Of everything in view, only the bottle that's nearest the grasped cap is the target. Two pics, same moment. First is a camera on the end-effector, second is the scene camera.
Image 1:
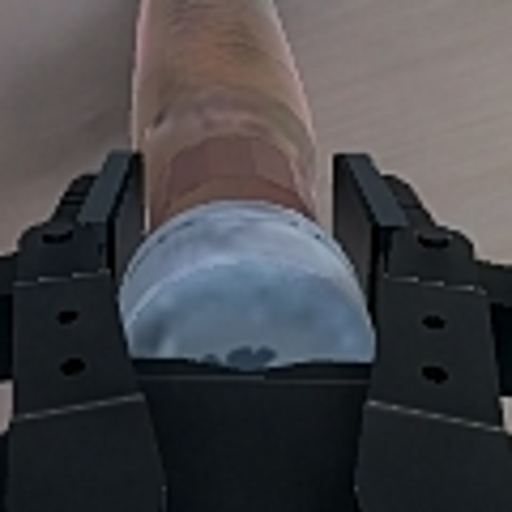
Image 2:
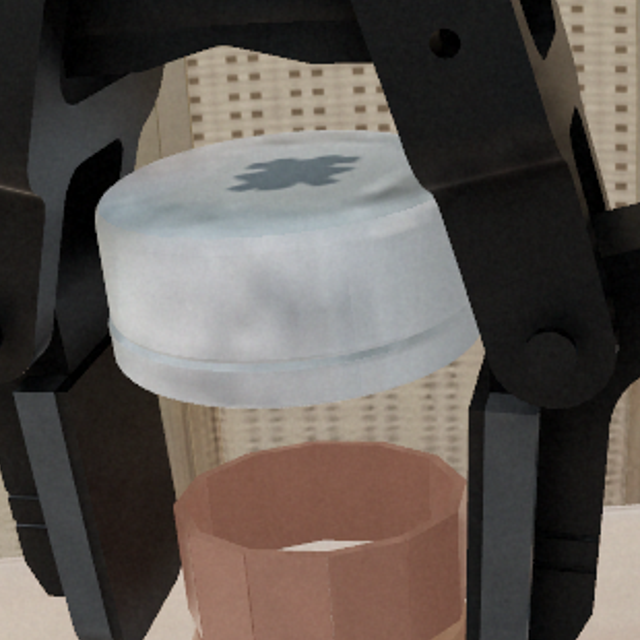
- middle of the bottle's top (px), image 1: (234, 250)
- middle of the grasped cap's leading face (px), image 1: (239, 314)
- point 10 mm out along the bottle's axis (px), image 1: (236, 284)
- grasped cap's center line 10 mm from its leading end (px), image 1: (242, 352)
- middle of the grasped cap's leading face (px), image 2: (299, 324)
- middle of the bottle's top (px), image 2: (319, 490)
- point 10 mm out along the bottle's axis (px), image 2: (314, 411)
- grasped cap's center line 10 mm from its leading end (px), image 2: (289, 239)
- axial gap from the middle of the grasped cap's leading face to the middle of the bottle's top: 21 mm
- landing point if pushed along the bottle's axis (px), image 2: (312, 501)
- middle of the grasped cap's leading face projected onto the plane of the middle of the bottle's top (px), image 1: (234, 236)
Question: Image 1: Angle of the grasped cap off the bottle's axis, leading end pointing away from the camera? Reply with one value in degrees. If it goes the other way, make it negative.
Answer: 8
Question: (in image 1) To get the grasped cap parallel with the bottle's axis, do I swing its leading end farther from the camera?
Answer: no
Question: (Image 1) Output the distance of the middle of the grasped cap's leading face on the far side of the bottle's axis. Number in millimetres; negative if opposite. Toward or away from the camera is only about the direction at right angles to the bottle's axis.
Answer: -3
